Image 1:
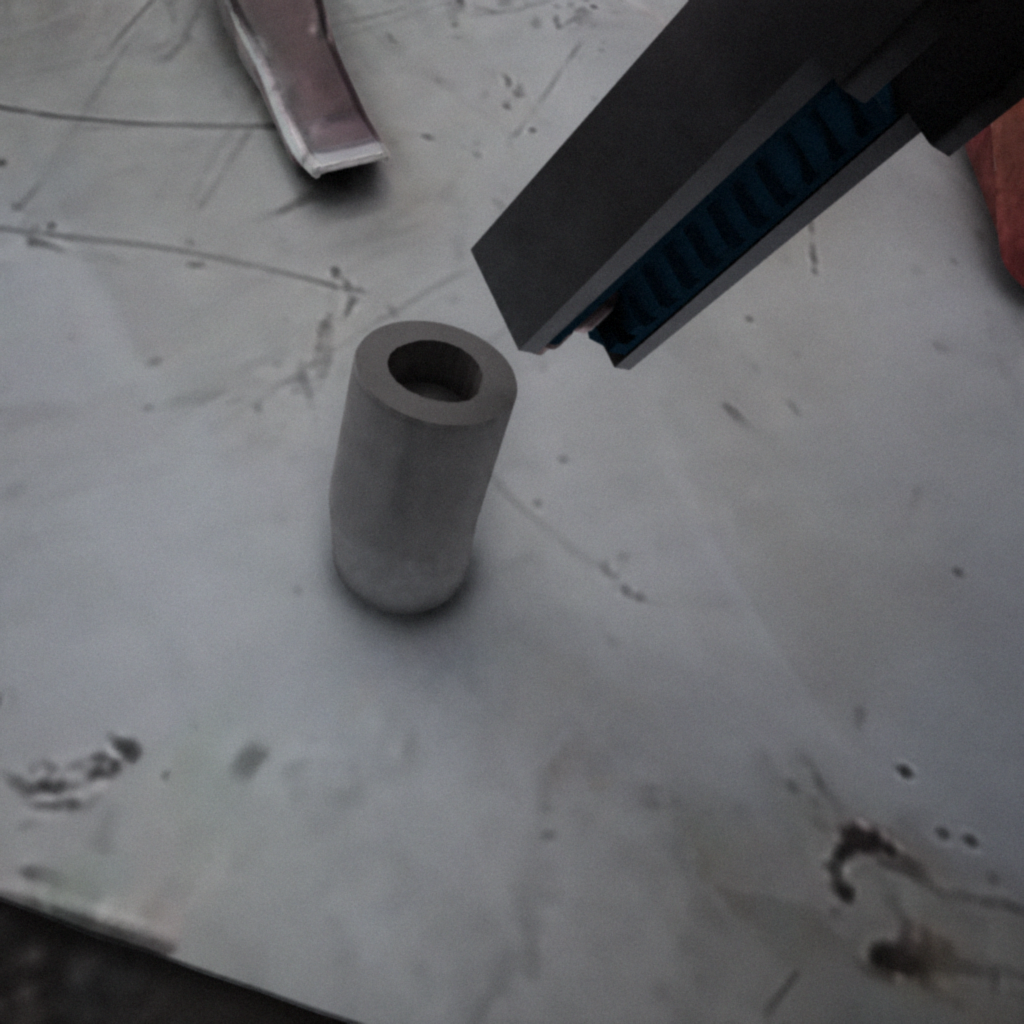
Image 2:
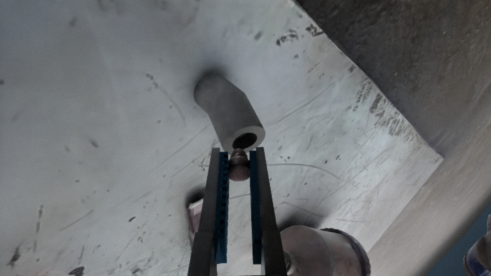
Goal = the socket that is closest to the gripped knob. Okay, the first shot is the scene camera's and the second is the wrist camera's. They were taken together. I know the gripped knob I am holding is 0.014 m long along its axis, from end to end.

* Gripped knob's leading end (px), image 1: (526, 335)
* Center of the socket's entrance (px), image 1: (437, 370)
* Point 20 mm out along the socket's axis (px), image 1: (466, 255)
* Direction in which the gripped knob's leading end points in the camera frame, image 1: [-0.64, 0.52, 0.56]
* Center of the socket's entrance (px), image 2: (244, 141)
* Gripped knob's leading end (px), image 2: (238, 153)
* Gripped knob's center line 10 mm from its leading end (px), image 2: (238, 167)
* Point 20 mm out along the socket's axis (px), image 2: (259, 171)
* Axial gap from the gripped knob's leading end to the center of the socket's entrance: 11 mm
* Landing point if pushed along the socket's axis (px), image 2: (231, 136)
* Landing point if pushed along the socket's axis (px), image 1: (507, 395)
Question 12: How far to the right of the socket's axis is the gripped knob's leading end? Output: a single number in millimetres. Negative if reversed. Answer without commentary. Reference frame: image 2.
-5
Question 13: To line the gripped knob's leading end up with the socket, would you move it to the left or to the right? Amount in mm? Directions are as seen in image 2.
Right, 5 mm
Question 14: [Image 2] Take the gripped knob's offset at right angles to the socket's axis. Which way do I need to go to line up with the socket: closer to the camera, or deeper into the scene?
Deeper into the scene.
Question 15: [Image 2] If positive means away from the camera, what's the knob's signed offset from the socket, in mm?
-10 mm
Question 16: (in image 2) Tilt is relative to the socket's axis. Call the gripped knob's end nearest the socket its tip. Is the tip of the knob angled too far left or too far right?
Too far right
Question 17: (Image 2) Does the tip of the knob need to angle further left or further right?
Further left
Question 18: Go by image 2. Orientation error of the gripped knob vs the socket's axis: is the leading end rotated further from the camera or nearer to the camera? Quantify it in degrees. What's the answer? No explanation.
Further, 21°
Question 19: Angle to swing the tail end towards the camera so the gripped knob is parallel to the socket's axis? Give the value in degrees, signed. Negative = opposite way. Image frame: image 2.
-21
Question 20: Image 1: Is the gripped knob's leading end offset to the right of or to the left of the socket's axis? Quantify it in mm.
Right, 11 mm
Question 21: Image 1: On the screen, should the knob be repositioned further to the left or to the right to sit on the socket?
It should be repositioned further to the left.
